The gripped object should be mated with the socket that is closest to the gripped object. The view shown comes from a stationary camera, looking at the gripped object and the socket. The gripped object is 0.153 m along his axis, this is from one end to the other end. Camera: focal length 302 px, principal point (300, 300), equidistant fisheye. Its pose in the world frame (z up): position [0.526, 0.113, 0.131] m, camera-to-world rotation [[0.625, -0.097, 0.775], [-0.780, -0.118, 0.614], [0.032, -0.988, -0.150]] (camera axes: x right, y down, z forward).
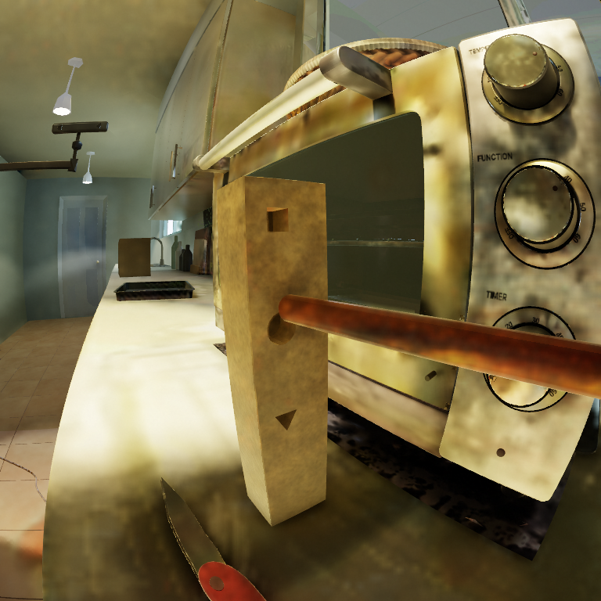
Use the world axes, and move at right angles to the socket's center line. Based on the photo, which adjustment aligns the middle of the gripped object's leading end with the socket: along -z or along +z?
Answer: -z

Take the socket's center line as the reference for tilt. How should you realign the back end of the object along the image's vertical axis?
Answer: Tilt it down

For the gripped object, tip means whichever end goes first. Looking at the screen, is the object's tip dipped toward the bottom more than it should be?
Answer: Yes

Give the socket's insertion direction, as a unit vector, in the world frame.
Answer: [0.29, 0.96, 0.00]

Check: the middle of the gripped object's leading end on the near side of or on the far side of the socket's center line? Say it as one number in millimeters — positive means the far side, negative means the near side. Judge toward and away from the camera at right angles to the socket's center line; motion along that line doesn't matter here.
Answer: -5.3

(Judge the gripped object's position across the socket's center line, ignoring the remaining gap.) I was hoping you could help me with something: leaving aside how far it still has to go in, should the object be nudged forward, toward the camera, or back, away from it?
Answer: back

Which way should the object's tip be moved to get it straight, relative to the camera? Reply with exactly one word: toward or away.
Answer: away

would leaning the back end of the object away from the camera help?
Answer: no

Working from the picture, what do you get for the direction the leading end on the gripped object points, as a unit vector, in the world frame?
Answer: [0.23, 0.97, -0.04]

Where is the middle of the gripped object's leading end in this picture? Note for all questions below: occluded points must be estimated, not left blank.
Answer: (286, 307)

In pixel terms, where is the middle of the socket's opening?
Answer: (281, 328)

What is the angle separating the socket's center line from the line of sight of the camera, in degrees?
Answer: 34°

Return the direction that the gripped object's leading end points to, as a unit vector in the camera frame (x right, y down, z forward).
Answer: [-0.61, -0.10, 0.78]

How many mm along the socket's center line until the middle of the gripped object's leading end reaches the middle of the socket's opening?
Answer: 6.1 mm

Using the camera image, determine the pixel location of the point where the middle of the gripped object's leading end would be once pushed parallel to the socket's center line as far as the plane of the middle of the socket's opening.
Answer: (277, 304)

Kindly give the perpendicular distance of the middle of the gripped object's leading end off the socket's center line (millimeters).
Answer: 9.2 mm
